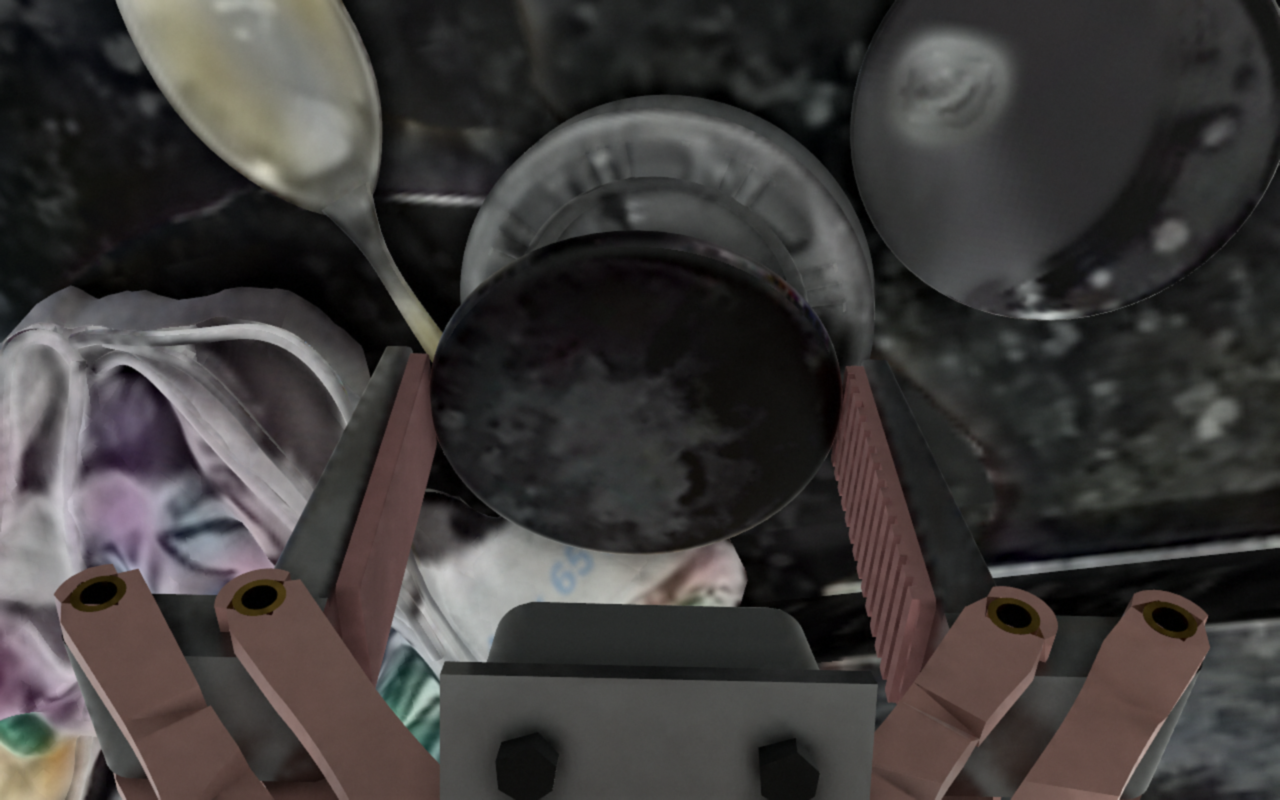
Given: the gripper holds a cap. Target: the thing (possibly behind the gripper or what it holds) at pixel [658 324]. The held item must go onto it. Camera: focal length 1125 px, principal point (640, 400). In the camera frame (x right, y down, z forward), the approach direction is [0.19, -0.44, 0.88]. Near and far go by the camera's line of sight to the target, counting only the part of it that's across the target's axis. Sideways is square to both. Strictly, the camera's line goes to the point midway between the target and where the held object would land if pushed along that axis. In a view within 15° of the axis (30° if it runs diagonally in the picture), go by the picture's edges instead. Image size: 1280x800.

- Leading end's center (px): (635, 402)
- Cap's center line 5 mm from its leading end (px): (635, 422)
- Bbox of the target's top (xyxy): [475, 134, 852, 489]
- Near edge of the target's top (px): (736, 150)
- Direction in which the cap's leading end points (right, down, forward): [0.01, -0.65, 0.76]
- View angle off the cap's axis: 41 deg
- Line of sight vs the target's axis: 25 deg
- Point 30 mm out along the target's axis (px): (625, 396)
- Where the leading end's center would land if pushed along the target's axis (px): (654, 359)
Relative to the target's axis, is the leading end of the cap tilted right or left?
Left
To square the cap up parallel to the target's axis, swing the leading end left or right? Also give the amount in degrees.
Right, 15 deg
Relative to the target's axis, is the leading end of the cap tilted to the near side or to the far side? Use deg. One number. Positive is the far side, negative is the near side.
-9
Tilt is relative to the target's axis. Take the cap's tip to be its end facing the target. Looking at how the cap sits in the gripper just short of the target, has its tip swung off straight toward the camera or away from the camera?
Its tip has swung 9° toward the camera.
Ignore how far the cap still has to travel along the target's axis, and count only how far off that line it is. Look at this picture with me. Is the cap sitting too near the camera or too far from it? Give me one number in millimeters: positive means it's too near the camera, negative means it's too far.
-6.9 mm
